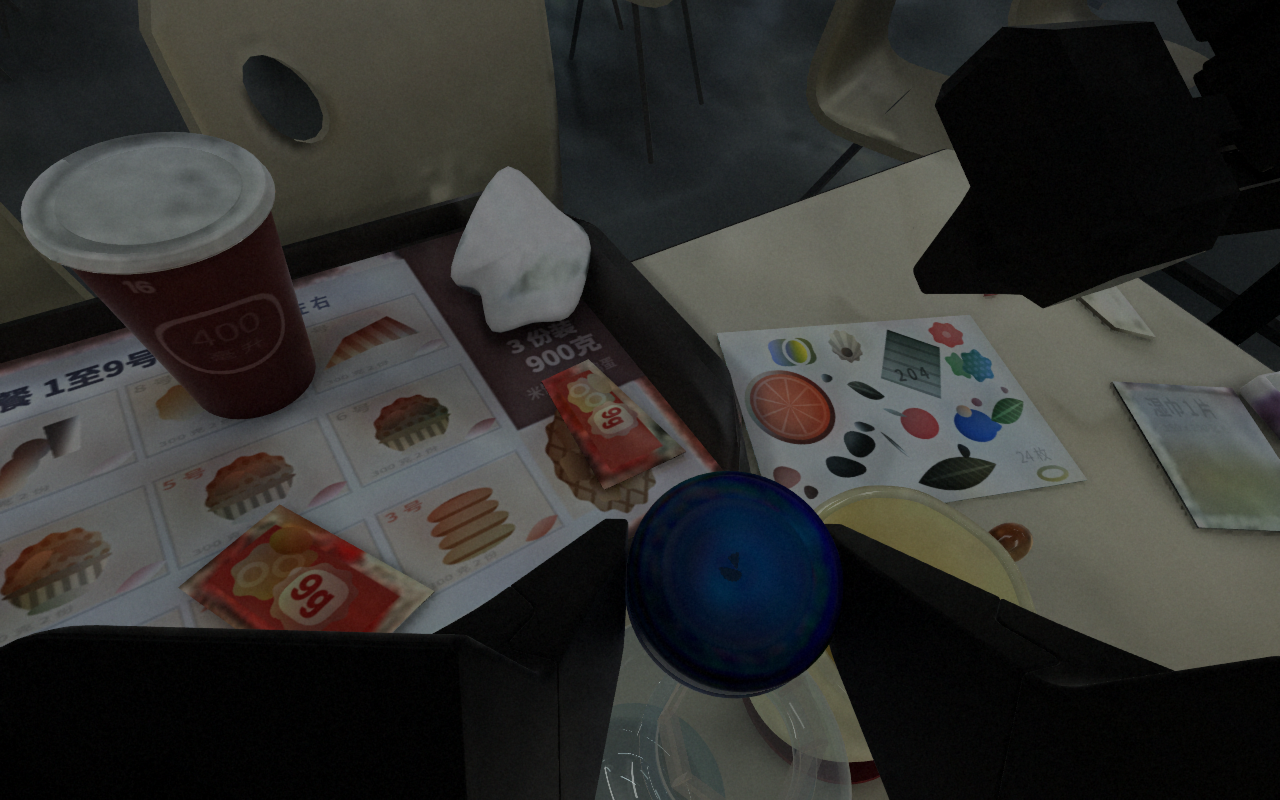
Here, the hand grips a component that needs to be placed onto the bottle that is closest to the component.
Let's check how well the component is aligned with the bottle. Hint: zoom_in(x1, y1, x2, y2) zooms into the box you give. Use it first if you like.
zoom_in(460, 340, 920, 800)
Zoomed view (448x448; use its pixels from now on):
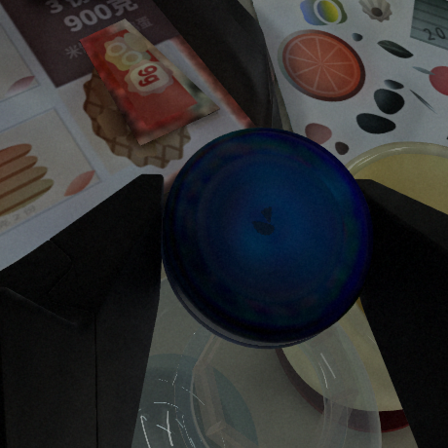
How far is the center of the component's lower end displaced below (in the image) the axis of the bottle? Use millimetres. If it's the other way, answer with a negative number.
-17.7
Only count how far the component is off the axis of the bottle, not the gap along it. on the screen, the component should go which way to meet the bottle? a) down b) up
a
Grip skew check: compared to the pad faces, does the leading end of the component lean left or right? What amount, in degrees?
0°
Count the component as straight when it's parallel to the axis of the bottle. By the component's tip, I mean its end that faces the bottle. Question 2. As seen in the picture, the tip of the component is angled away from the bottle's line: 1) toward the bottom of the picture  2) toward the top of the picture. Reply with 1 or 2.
2
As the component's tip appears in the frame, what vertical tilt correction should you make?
Tip tilted down
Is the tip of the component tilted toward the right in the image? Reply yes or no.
yes
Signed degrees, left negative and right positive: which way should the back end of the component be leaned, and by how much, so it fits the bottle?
+7°
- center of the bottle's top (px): (280, 374)
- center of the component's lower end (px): (256, 243)
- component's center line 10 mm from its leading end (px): (264, 231)
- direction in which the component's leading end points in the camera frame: [-0.01, 0.46, 0.89]
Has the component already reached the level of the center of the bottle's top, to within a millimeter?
no
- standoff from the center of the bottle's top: 14.2 mm
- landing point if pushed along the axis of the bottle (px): (238, 270)
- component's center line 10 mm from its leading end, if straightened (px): (271, 221)
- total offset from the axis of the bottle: 18.8 mm
